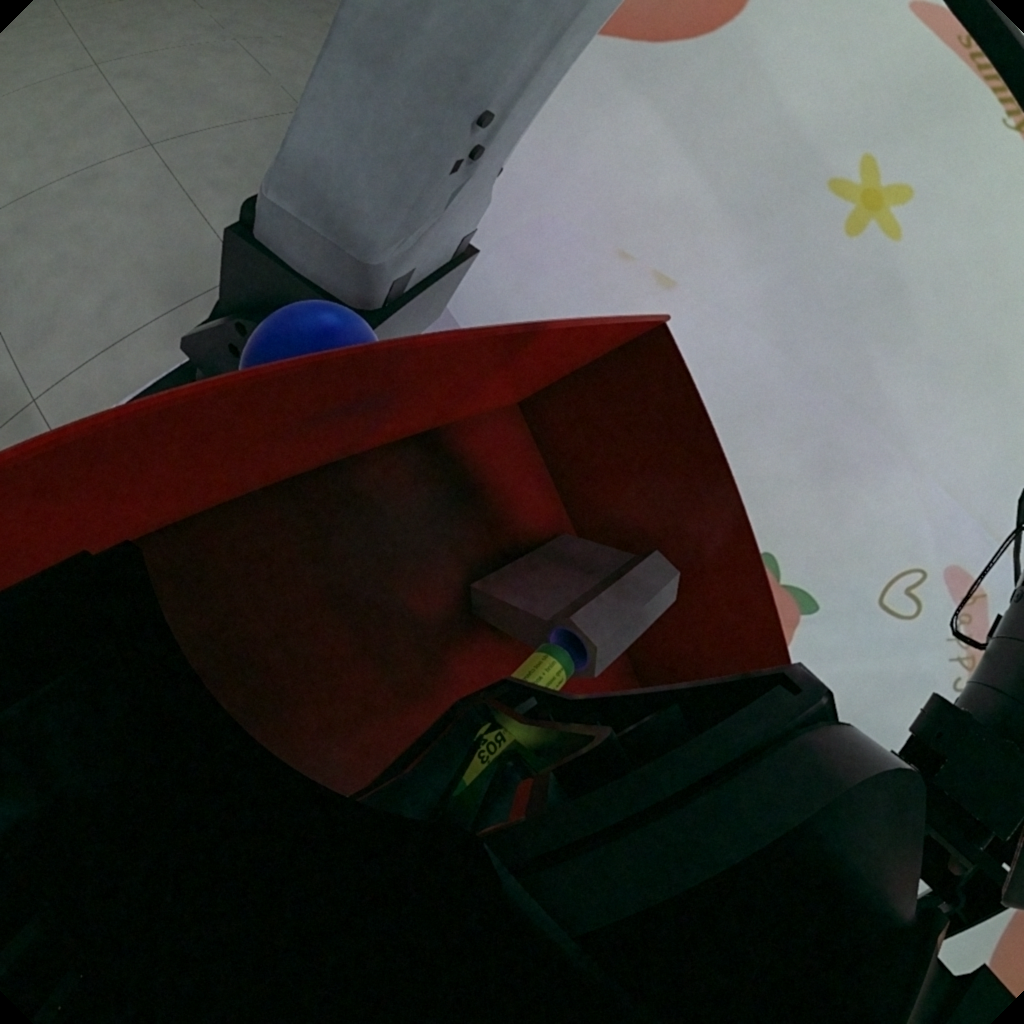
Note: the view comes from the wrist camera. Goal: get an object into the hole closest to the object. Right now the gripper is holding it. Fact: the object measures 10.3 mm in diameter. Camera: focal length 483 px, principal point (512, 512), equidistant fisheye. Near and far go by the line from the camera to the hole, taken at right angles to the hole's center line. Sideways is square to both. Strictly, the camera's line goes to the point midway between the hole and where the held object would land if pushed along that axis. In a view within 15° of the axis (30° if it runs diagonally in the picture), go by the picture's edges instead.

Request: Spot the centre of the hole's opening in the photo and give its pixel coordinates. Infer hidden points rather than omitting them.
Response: (568, 649)
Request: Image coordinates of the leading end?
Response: (559, 656)
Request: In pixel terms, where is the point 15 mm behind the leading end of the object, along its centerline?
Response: (523, 695)
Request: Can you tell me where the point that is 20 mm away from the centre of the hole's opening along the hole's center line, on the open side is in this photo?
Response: (511, 693)
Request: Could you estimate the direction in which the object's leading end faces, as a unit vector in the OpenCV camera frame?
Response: [0.59, -0.39, 0.71]
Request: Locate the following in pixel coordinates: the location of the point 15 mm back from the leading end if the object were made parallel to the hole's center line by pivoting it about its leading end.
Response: (517, 689)
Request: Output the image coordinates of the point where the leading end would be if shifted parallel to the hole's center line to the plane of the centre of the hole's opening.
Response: (564, 652)
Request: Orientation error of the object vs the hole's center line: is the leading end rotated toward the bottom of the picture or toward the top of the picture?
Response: up
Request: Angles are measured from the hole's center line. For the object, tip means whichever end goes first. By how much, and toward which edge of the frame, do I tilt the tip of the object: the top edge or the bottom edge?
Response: 7° toward the bottom edge
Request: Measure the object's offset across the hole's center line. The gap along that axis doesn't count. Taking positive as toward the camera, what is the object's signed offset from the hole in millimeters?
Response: -1.8 mm
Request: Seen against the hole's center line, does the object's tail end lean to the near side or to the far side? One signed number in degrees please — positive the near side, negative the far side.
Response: 0
